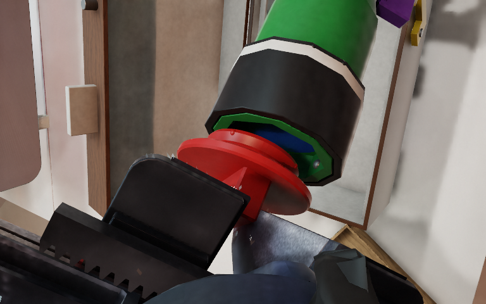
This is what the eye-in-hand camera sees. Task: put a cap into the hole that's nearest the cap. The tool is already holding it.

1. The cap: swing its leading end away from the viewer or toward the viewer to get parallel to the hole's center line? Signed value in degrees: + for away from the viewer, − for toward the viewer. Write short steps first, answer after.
If it were straight, the cap would be seen about 66° from end-on
It's seen about 68° from end-on
Its tail end leans 68 - 66 = 2° away from the viewer, so its leading end points toward the viewer
So: +2
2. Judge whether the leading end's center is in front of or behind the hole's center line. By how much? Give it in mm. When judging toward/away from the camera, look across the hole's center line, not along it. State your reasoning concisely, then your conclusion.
Leading end at [253, 154], hole at [271, 151]
Gap along the axis ≈ 4.8 mm
Pushed straight in, it lands at [257, 145]
Its miss has a component of 0.6 px toward the viewer
Scale that way ≈ 1.0 px/mm
Offset = 0.6 / 1.0 = 0.6 mm
So: In front, 0.6 mm
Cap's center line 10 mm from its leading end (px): [244, 175]
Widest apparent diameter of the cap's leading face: 97 px
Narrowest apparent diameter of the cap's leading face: 37 px
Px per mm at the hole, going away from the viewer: 1.0
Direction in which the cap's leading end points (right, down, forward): [0.37, -0.85, 0.37]
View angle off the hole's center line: 65°
